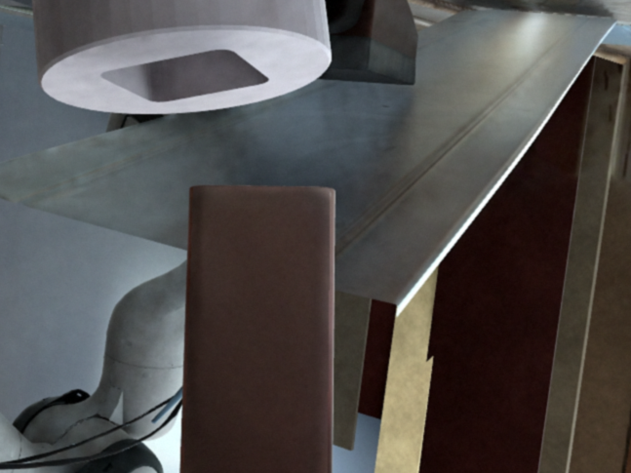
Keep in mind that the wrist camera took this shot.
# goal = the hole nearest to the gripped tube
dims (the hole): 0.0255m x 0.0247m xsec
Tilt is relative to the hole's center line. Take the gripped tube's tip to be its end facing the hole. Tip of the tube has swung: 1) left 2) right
2
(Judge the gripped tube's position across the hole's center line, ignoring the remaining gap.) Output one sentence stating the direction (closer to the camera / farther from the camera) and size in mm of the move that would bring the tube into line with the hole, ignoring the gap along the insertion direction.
Move it 4 mm farther from the camera.
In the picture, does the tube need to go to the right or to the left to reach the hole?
It needs to go to the left.
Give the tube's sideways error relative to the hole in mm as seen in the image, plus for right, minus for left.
+11 mm
